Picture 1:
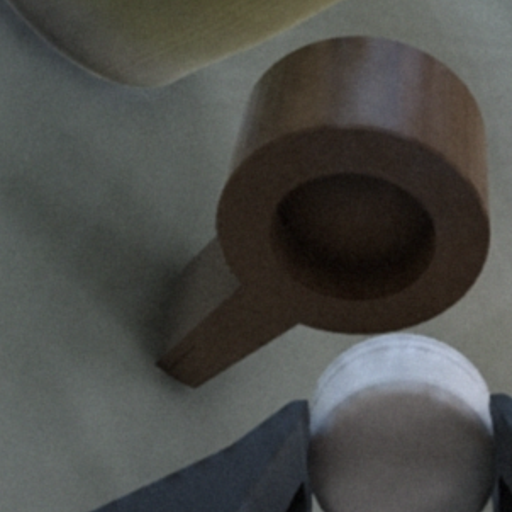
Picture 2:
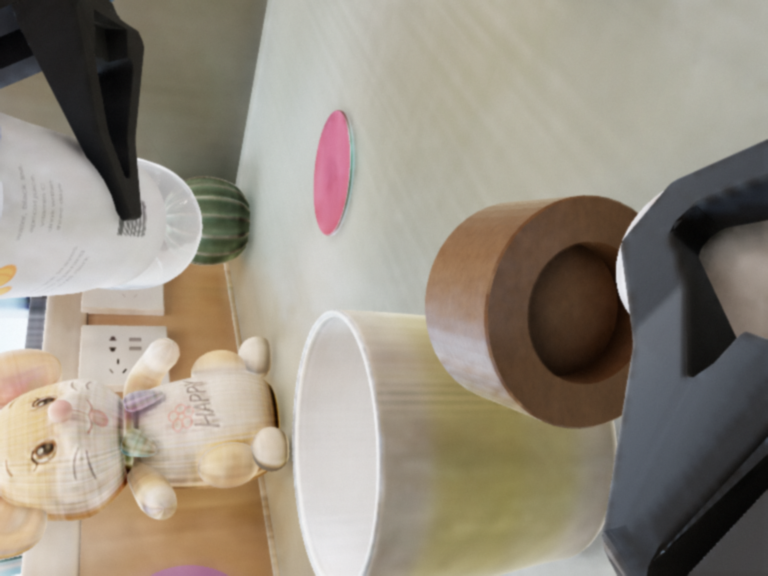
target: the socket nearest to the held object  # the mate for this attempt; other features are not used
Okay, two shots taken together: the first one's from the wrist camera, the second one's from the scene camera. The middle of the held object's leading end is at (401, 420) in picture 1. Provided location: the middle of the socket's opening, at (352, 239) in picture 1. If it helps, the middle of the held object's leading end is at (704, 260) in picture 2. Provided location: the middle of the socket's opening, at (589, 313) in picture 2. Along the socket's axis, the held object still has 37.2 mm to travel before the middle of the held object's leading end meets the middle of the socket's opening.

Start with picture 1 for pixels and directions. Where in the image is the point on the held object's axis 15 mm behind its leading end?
(402, 462)

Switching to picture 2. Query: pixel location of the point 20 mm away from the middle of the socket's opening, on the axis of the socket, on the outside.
(651, 322)

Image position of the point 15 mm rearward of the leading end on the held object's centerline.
(746, 292)

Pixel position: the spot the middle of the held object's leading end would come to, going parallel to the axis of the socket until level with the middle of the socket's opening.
(576, 255)

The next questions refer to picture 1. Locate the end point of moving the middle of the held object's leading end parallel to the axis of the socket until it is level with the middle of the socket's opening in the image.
(408, 272)

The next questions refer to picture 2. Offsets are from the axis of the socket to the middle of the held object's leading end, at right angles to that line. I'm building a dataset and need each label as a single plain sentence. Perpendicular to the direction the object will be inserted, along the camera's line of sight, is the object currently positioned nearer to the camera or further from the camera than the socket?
It is positioned nearer to the camera.

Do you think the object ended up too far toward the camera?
Yes

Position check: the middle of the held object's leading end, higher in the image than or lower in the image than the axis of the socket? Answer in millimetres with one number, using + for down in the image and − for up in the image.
-12.4

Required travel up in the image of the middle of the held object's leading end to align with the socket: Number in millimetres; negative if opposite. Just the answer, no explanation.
-12.4

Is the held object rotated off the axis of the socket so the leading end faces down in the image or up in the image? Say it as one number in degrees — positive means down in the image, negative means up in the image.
-20

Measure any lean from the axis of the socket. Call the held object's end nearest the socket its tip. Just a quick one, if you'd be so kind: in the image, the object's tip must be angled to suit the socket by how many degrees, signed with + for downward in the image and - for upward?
+20°

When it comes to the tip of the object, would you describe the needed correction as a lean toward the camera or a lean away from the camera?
Toward

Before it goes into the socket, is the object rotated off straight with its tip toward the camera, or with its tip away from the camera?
It's rotated with its tip away from the camera.
